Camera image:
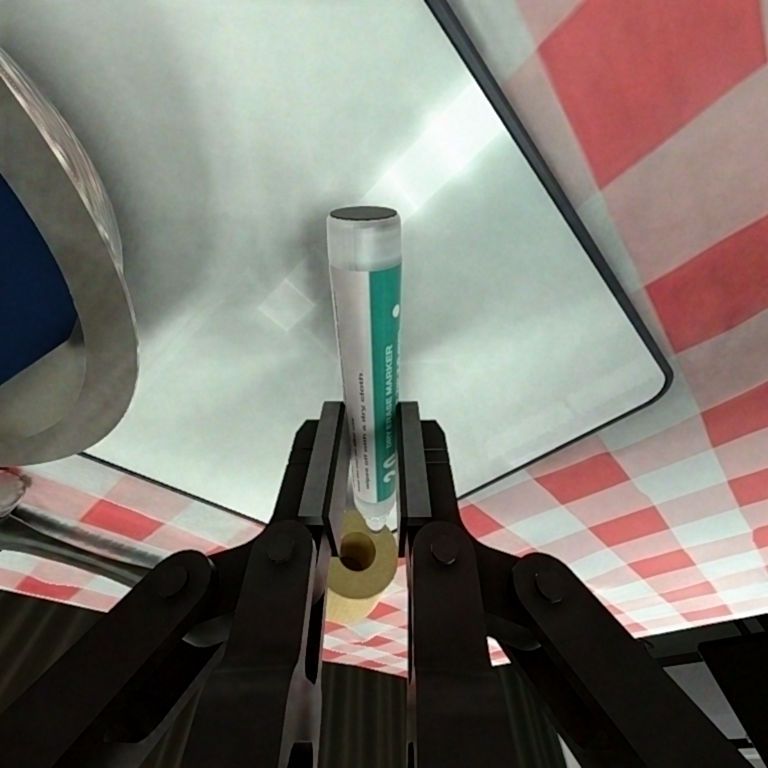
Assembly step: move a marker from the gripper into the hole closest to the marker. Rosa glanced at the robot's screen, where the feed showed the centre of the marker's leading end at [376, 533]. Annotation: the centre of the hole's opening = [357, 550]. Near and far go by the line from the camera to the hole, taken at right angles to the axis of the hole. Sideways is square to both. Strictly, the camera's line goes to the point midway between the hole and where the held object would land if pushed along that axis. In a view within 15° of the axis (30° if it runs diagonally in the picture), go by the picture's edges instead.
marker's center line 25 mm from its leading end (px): [375, 500]
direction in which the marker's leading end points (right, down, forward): [0.01, 0.80, 0.61]
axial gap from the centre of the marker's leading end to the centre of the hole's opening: 21 mm
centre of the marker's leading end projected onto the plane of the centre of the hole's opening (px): [367, 553]

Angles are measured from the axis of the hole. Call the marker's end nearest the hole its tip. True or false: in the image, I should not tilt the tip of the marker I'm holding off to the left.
False

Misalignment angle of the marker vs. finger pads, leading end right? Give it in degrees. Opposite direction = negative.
0

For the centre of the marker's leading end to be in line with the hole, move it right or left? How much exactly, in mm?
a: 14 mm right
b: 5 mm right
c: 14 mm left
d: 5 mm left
d
